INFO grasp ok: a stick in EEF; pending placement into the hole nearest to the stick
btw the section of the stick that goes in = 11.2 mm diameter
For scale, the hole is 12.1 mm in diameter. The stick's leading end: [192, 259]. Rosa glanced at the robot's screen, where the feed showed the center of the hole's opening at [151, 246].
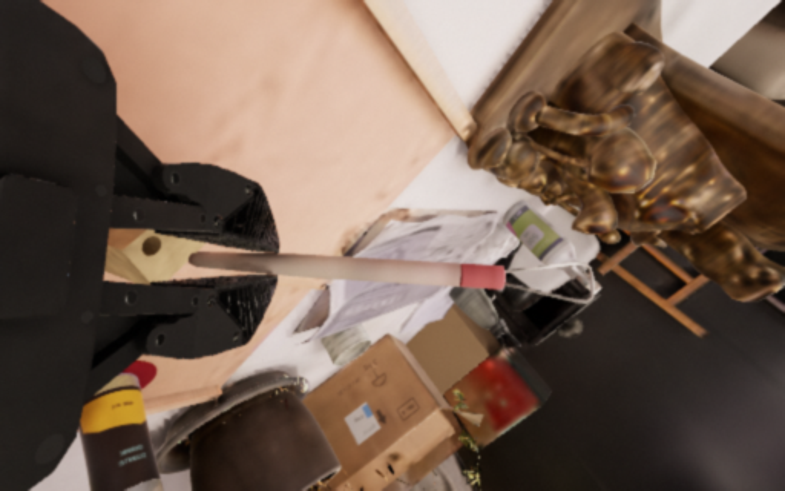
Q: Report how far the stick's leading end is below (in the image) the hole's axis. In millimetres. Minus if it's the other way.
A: -1

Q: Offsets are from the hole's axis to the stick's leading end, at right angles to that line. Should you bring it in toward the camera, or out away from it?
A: Out away from it

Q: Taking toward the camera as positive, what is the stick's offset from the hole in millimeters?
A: 3 mm

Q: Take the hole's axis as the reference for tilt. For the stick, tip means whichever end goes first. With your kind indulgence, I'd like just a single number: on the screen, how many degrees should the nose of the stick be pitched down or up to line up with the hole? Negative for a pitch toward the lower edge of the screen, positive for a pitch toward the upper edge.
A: +15°

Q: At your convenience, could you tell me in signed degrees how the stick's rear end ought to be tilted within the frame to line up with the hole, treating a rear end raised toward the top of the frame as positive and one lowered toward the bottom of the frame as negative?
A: -15°

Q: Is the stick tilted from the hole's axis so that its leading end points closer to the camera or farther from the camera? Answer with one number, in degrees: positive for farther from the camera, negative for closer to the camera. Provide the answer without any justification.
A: -7

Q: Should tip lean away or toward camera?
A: away

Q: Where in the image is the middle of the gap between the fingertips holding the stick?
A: [270, 263]

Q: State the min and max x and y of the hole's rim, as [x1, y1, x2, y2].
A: [141, 236, 161, 255]

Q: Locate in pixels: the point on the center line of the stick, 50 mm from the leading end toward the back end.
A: [279, 264]

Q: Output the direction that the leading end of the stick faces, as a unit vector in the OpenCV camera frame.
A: [-1.00, -0.05, 0.07]

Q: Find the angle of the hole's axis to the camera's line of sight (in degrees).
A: 43°

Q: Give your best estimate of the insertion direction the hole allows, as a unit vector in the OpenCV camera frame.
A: [-0.93, -0.27, 0.25]

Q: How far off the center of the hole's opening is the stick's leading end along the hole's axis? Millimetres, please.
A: 32 mm

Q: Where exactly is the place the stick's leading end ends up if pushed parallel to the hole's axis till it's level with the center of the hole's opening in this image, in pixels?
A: [148, 243]

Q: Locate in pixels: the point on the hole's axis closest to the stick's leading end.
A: [194, 261]
